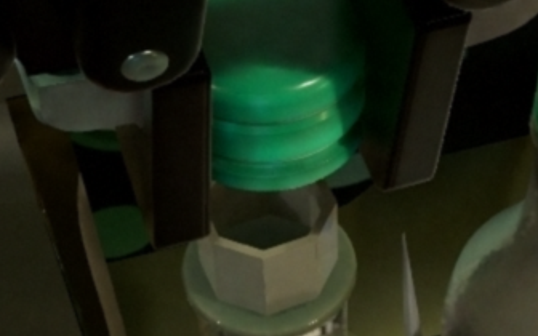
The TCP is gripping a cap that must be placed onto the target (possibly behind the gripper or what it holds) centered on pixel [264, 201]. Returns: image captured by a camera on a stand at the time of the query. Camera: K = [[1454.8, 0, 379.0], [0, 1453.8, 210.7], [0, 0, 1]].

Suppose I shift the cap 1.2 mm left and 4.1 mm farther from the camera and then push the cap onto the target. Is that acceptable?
Yes. It's already straight, so go ahead.

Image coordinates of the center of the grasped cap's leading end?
(268, 120)

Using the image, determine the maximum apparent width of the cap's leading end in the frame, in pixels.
197 px

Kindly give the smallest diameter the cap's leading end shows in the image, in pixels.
138 px

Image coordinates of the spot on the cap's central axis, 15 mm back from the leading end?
(262, 33)

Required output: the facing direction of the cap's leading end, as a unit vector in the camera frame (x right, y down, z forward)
[-0.01, 0.67, 0.75]

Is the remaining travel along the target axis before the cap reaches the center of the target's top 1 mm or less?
no

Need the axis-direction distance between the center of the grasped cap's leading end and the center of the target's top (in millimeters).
20.8 mm

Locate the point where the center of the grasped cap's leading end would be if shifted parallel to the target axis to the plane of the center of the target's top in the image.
(274, 223)

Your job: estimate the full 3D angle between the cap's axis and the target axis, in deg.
2 deg
